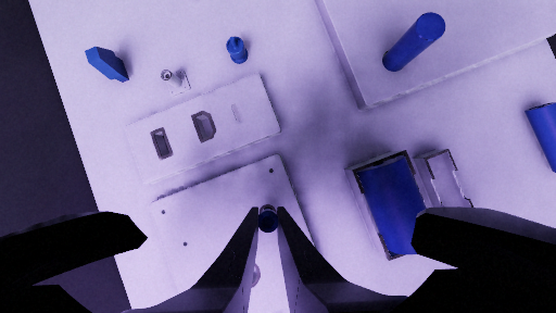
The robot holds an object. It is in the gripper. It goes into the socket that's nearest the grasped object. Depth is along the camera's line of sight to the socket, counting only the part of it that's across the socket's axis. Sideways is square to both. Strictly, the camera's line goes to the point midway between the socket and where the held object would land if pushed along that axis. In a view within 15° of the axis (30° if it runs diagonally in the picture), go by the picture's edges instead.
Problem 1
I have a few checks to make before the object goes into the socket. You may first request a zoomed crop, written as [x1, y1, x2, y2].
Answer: [190, 170, 300, 280]
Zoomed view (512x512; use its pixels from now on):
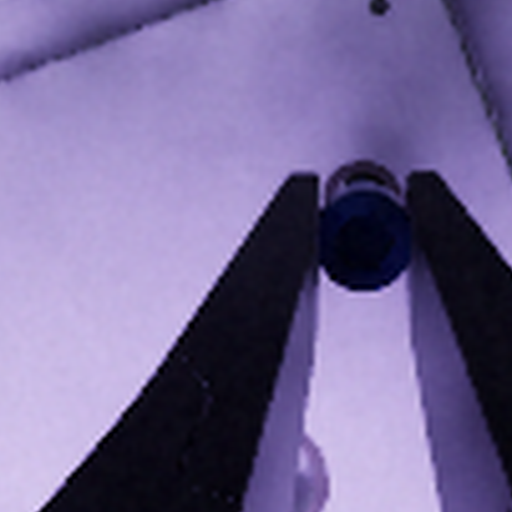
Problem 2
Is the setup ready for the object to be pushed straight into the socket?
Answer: Not yet. Swing the object's tail end 3 deg left and 8 deg farther from the camera, pivoting on its leading end. Shift the object 1 mm farther from the camera. Then push it straight in.
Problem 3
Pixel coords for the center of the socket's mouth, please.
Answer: (362, 198)
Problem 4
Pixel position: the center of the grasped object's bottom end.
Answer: (361, 204)
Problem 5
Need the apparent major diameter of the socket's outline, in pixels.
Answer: 54
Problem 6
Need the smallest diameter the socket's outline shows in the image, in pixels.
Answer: 53
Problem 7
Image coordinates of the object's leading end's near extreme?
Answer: (371, 179)
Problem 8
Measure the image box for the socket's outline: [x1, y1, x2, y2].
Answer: [336, 172, 389, 225]
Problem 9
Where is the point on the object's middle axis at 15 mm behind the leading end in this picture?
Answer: (360, 222)
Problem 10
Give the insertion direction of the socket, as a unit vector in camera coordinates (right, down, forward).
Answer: [0.05, 0.03, 1.00]
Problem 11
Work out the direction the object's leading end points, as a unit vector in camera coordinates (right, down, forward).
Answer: [-0.05, 0.13, 0.99]
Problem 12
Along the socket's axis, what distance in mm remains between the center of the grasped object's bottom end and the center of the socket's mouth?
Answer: Can't tell exactly at this size: probably 0 to 10 mm. A closer look would help.
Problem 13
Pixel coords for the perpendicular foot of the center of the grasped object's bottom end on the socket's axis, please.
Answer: (359, 208)
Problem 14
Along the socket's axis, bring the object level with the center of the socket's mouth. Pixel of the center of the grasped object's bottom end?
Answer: (365, 195)
